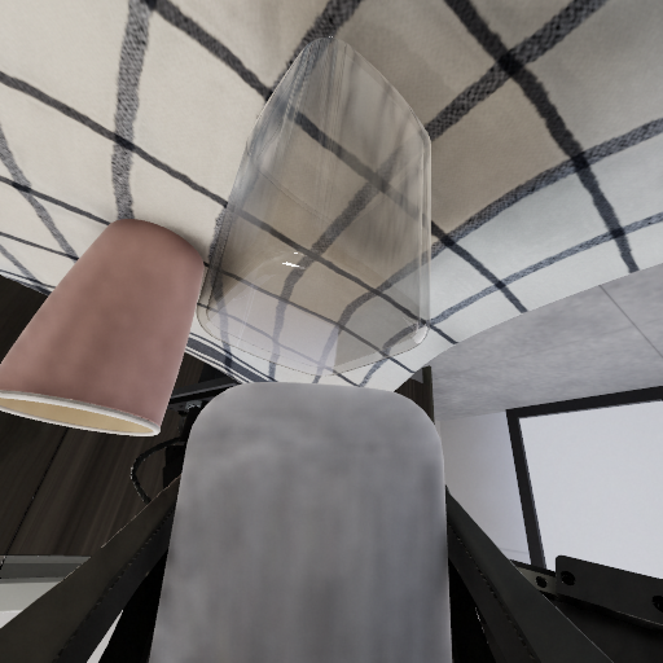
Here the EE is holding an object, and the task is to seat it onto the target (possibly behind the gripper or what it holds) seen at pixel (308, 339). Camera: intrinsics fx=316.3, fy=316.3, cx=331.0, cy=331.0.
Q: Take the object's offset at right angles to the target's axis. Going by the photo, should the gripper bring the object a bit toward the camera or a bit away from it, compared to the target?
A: A bit toward the camera, 5 mm.
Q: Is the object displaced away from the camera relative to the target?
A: Yes
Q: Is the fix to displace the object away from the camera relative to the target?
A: No
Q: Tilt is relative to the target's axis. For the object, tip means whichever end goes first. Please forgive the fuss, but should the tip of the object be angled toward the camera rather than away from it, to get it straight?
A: No
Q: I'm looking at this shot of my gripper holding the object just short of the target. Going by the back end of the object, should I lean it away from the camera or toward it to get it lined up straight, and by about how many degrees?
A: Toward the camera, 16°
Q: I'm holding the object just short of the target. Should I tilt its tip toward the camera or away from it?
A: Away from the camera.
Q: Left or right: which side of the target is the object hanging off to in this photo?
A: right
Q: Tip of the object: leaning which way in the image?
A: Left
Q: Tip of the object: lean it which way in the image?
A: Right
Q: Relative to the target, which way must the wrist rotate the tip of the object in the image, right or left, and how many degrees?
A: Right, 4 degrees
